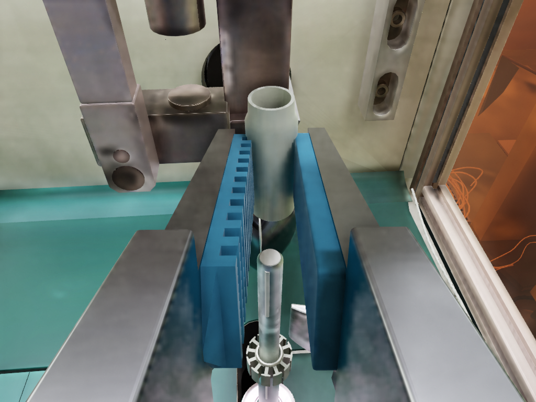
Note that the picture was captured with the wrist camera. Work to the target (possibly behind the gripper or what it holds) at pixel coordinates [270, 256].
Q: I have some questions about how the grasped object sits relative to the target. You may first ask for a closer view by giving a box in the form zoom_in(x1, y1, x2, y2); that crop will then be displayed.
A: zoom_in(140, 110, 390, 360)
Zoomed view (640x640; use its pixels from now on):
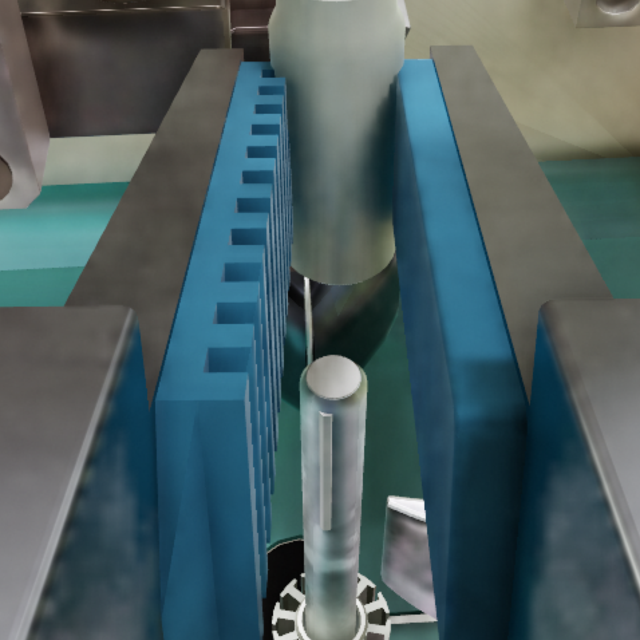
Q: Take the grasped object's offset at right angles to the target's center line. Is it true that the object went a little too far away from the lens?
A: Yes
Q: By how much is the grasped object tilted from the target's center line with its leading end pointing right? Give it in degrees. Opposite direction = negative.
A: 1
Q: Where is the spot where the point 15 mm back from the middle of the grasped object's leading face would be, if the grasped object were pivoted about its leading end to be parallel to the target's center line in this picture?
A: (341, 126)
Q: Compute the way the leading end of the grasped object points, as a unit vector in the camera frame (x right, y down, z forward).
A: [0.02, 0.71, 0.71]
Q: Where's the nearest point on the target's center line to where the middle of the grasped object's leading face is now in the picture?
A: (334, 263)
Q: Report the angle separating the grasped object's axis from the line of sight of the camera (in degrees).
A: 44
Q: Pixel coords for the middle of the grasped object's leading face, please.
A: (339, 246)
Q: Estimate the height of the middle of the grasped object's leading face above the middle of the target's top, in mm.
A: 17.7
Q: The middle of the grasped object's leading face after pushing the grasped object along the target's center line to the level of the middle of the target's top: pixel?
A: (337, 359)
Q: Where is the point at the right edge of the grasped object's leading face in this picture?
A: (395, 246)
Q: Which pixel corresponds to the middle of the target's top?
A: (333, 376)
